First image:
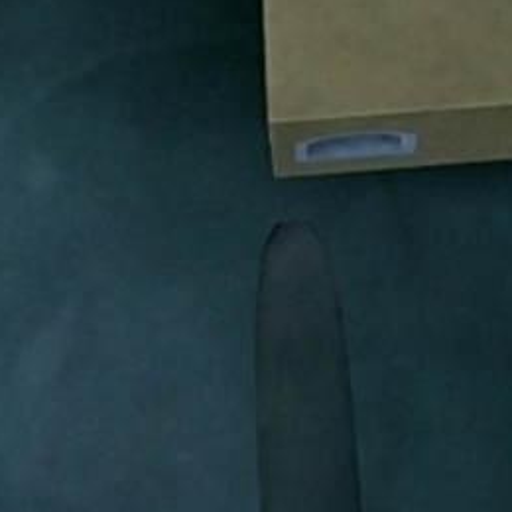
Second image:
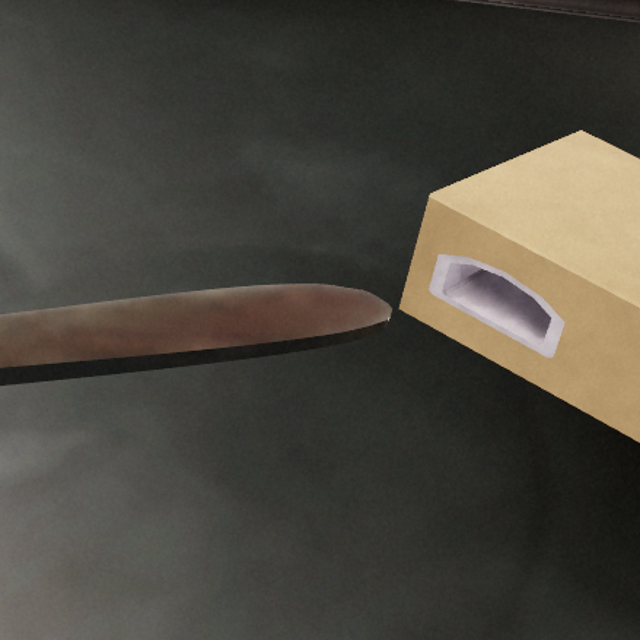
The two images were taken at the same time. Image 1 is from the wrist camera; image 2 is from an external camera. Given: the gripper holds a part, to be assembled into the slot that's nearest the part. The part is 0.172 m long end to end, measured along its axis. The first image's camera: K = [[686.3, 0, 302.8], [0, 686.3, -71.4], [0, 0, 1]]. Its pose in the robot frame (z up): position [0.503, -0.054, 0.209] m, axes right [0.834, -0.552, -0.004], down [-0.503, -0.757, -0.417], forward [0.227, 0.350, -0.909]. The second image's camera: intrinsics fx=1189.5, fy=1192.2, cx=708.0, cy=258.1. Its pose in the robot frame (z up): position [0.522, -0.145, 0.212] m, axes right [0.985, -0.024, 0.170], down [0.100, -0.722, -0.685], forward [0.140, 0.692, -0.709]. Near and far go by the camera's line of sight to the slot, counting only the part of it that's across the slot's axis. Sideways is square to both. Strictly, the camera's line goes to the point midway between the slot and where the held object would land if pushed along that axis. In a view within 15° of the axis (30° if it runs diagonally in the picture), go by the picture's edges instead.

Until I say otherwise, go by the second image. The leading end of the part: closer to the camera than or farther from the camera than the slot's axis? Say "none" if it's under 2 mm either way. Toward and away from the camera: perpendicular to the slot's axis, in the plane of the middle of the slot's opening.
Farther
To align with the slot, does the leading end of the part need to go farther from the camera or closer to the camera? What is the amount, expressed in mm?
7.9 mm closer
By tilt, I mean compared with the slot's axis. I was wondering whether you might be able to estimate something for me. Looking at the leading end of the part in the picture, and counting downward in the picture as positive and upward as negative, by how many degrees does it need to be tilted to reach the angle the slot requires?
-11°
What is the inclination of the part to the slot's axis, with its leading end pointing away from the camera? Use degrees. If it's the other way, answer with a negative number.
14
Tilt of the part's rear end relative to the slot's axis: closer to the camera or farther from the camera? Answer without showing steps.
Closer
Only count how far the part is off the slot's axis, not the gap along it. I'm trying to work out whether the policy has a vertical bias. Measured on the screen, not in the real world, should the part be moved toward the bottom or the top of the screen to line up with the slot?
Bottom
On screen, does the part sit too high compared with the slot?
Yes
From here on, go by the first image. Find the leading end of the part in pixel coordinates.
(293, 225)
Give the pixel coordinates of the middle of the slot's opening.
(356, 145)
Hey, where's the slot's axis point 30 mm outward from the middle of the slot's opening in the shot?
(387, 374)
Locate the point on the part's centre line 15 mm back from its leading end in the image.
(298, 326)
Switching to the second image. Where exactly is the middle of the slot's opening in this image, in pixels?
(497, 299)
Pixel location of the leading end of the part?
(373, 303)
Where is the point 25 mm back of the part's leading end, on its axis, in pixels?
(240, 316)
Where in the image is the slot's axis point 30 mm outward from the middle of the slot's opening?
(341, 394)
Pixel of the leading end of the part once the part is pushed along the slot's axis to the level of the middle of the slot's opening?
(424, 276)
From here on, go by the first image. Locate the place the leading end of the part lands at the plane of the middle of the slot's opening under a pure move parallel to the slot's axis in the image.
(289, 157)
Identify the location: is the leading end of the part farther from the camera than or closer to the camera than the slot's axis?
Farther
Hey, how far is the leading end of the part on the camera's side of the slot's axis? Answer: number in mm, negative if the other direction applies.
-1.7
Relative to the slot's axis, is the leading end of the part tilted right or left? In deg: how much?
1° left
